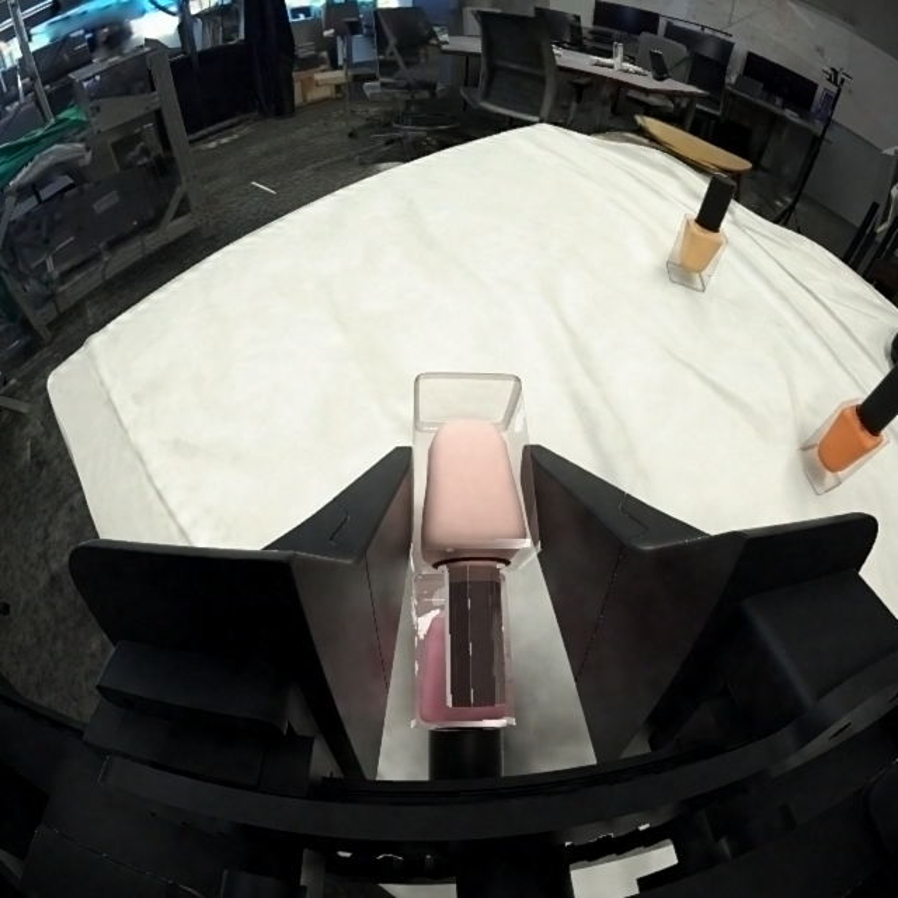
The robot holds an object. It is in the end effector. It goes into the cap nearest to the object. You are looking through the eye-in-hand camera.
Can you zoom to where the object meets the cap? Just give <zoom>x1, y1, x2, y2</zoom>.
<zoom>300, 460, 620, 780</zoom>
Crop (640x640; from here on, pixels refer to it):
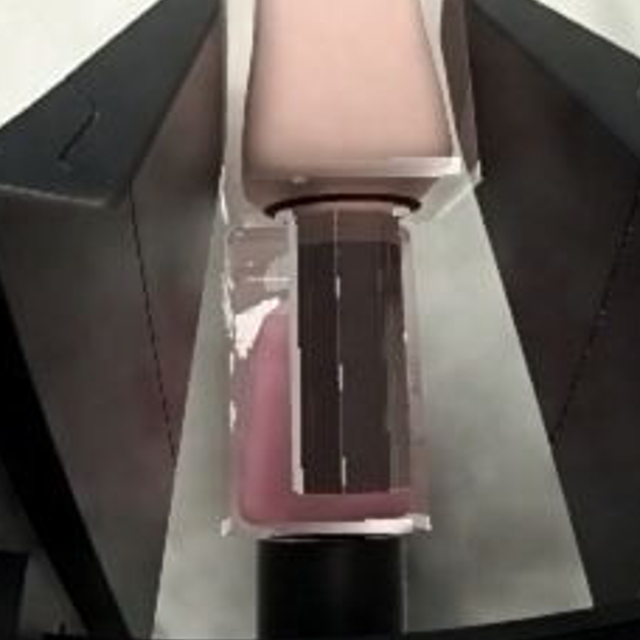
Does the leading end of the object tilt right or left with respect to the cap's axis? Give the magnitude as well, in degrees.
0 degrees
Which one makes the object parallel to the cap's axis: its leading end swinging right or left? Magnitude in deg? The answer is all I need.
0 degrees
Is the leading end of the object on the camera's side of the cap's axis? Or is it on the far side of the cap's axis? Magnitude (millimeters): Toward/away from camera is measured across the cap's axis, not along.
Can't tell exactly from this view: somewhere between 20.0 mm to the camera's side and 8.0 mm to the far side. A closer look or another angle would help.
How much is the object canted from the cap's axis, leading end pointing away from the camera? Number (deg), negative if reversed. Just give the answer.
7
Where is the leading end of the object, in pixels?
x=351, y=489
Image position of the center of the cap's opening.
x=329, y=536
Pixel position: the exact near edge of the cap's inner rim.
x=328, y=539
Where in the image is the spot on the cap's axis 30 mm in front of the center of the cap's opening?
x=325, y=291
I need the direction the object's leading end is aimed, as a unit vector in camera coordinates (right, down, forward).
[0.02, 0.90, -0.44]
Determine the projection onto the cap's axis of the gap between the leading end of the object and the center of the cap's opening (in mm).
5.6
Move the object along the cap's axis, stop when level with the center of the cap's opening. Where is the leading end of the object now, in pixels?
x=352, y=538
